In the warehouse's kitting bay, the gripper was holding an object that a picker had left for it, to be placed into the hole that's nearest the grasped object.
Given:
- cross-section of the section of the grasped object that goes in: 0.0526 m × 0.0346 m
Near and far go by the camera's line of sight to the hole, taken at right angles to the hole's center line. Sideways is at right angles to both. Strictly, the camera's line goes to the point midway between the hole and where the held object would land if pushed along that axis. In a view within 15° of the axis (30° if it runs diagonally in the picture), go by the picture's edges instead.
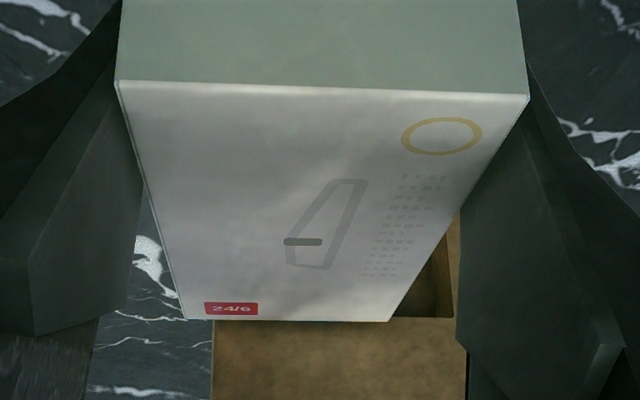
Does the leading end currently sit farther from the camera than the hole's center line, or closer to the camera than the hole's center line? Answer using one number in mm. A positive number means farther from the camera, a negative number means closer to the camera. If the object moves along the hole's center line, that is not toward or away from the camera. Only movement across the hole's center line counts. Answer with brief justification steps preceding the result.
Leading end at [287, 257], hole at [354, 252]
Gap along the axis ≈ 2.6 mm
Pushed straight in, it lands at [286, 260]
Its miss has a component of 33.7 px closer to the camera
Scale that way ≈ 3.44 px/mm
Offset = 33.7 / 3.44 = 9.8 mm
Final answer: -9.8
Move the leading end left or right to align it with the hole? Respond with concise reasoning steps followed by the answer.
Leading end at [287, 257], hole at [354, 252]
Gap along the axis ≈ 2.6 mm
Pushed straight in, it lands at [286, 260]
Its miss has a component of 59.1 px left
Scale that way ≈ 3.7 px/mm
Offset = 59.1 / 3.7 = 16.0 mm
Final answer: right
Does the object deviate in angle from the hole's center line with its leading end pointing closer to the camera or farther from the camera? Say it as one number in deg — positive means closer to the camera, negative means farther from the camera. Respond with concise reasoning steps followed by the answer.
If it were straight, the object would be seen about 21° from end-on
It's seen about 20° from end-on
Its tail end leans 21 - 20 = 1° closer to the camera, so its leading end points farther from the camera
Final answer: -1
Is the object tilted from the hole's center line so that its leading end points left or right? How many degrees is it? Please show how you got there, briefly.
Leading end at [287, 257]
50 mm back along its center line: [297, 176]
If it were straight, that would be at [313, 174]
The difference has a component of 13.7 px left
At about 4.85 px/mm, that's 13.7 / 4.85 = 2.8 mm
Its tail end leans asin(2.8 / 50) = 3° that way, so its leading end points right
Final answer: right, 3 degrees
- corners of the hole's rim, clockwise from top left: [257, 189], [443, 198], [454, 318], [255, 313]
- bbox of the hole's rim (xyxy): [255, 189, 454, 318]
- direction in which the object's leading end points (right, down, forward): [-0.08, 0.40, 0.91]
